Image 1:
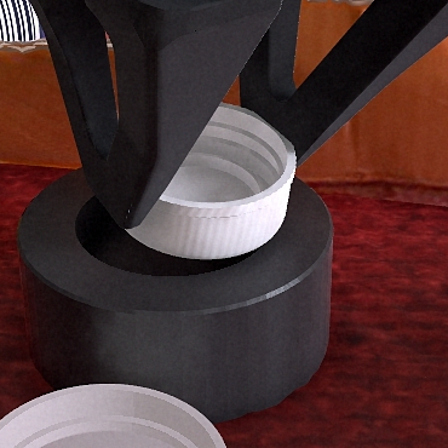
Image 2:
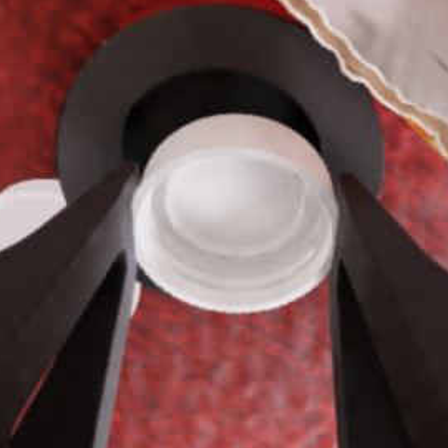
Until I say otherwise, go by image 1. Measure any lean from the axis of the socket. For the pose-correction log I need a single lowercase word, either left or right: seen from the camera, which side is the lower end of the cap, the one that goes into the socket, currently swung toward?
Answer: left
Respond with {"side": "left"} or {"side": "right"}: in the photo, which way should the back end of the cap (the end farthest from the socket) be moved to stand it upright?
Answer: {"side": "left"}
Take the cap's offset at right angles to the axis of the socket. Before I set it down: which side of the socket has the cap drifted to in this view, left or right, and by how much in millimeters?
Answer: Right, 4.8 millimeters
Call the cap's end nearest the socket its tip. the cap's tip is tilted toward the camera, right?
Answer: no
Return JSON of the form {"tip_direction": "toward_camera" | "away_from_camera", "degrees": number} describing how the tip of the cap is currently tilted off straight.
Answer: {"tip_direction": "away_from_camera", "degrees": 7}
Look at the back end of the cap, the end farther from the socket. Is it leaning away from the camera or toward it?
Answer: Toward it
